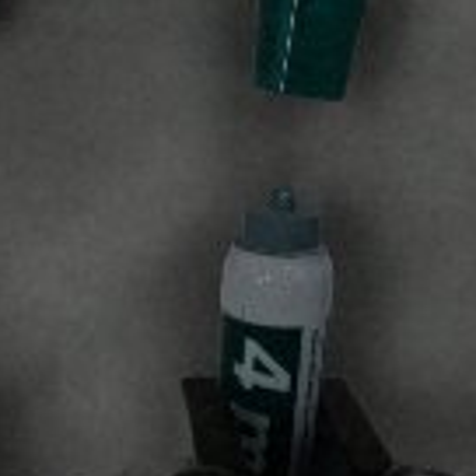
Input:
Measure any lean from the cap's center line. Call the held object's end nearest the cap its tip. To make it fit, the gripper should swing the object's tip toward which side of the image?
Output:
Right
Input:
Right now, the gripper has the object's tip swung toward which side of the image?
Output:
Left
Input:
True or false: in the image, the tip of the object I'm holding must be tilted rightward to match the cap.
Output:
True
